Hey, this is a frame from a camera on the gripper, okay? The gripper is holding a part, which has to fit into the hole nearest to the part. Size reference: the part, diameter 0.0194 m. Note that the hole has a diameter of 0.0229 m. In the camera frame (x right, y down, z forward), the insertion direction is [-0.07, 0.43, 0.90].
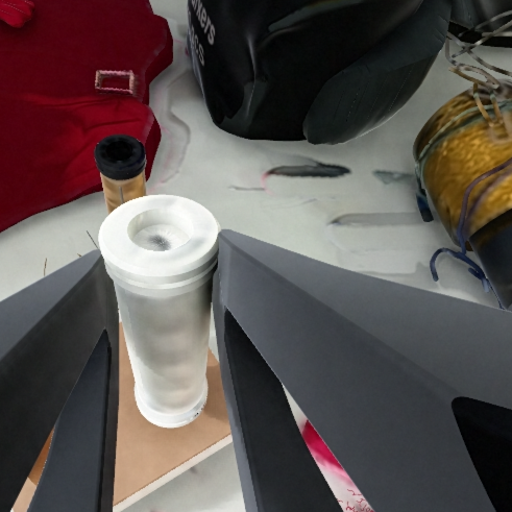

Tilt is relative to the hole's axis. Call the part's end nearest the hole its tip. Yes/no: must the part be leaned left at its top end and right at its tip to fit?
no

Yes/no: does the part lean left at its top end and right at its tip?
yes

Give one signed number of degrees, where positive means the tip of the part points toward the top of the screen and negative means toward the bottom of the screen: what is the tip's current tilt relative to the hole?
-12

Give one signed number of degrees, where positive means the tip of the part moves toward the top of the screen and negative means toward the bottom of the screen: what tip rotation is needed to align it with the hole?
12

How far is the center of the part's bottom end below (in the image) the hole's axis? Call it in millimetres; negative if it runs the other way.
5.1

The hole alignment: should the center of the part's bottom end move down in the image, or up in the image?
Up

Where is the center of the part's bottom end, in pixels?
[171, 395]

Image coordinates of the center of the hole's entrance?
[171, 389]

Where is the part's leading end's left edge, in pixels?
[136, 395]

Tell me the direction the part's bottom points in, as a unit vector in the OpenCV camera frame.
[-0.02, 0.61, 0.79]

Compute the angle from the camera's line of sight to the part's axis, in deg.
27°

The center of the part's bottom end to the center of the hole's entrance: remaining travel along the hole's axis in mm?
13.0 mm

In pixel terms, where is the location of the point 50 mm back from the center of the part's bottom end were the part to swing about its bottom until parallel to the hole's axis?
[173, 313]

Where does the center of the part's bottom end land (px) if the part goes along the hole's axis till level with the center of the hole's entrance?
[171, 406]

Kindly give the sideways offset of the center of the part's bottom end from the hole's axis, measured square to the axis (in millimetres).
5.1 mm
